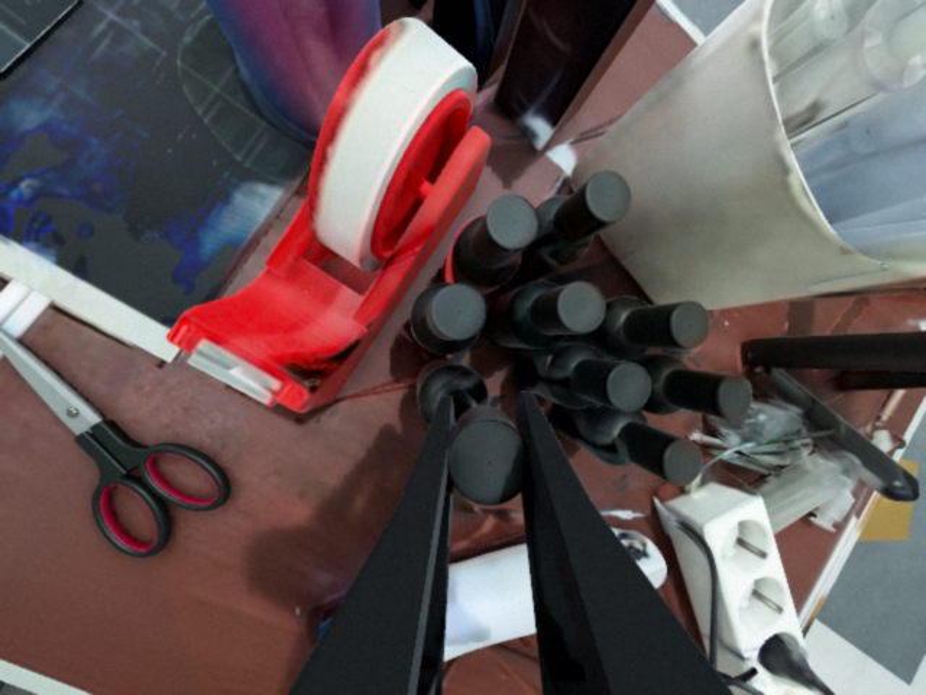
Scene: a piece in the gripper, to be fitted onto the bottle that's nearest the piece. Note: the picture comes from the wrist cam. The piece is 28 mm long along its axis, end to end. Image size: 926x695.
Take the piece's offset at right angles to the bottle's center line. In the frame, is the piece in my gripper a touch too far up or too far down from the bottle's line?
down
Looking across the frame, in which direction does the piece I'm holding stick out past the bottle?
To the right.
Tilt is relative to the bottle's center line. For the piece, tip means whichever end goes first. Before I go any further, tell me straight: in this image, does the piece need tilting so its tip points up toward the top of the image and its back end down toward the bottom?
Yes
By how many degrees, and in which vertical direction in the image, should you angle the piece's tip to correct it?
5° up
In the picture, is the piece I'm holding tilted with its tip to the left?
No
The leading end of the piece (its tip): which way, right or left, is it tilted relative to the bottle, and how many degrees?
Right, 12°
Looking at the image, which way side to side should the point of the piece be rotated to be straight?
Left
